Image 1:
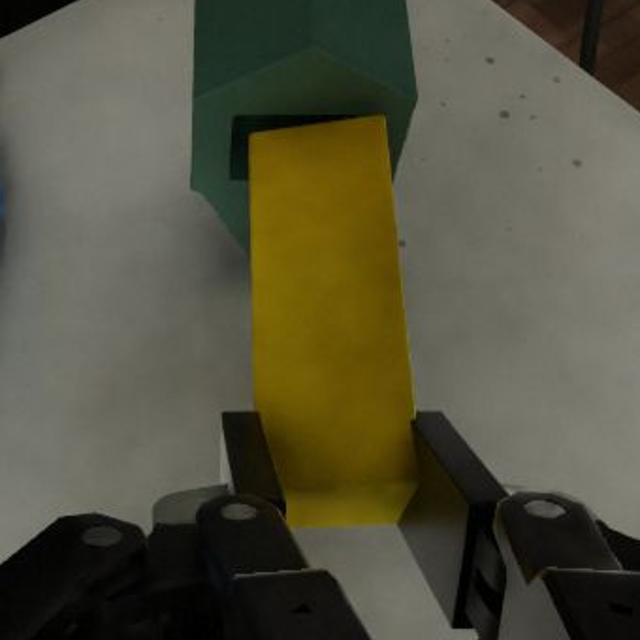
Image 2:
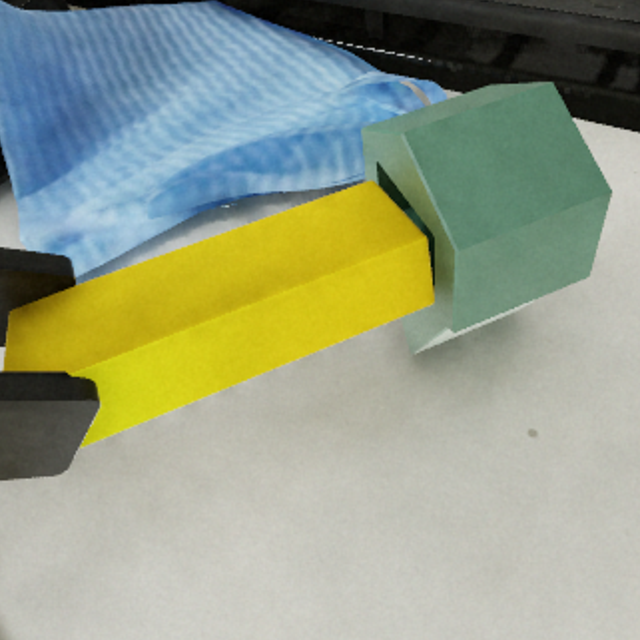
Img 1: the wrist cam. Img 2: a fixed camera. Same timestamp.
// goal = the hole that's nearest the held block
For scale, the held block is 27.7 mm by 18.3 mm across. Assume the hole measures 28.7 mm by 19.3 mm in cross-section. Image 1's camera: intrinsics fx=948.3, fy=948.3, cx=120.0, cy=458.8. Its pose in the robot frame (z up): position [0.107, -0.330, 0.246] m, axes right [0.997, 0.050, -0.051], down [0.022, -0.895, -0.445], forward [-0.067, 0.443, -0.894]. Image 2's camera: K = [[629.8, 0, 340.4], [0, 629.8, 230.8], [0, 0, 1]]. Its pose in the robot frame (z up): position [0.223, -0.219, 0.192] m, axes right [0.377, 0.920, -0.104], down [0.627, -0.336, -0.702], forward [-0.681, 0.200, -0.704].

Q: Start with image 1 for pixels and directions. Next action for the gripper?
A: Twist the held block 11 degrees clockwise, as seen from its rear end. Move the held block 4.3 mm left. Then guide it straight in.
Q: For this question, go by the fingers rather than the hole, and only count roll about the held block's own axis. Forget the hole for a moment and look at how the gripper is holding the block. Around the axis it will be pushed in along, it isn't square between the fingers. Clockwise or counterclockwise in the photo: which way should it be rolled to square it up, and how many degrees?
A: clockwise, 11 degrees
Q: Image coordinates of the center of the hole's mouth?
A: (297, 148)
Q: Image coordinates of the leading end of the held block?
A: (317, 153)
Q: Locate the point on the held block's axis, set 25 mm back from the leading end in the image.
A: (323, 246)
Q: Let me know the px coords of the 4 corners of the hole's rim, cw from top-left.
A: (232, 114), (372, 114), (356, 180), (228, 180)
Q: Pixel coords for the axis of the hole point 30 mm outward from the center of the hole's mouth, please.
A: (301, 259)
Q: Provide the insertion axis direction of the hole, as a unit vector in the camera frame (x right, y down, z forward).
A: [0.05, -0.90, 0.44]
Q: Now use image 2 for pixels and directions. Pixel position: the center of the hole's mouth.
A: (404, 226)
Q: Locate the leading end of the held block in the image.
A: (403, 238)
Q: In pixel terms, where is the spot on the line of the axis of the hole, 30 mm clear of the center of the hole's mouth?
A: (282, 272)
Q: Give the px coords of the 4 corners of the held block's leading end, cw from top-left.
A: (373, 177), (428, 236), (436, 304), (384, 240)
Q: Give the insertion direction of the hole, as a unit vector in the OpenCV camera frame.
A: [0.92, -0.34, 0.20]
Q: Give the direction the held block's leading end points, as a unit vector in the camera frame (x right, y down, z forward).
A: [0.92, -0.34, 0.20]
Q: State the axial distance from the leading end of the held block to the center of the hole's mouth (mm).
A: 2.3
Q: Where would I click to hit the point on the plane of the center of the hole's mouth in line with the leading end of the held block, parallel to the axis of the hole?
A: (413, 234)
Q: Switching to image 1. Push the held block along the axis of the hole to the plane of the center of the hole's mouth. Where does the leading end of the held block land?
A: (317, 145)
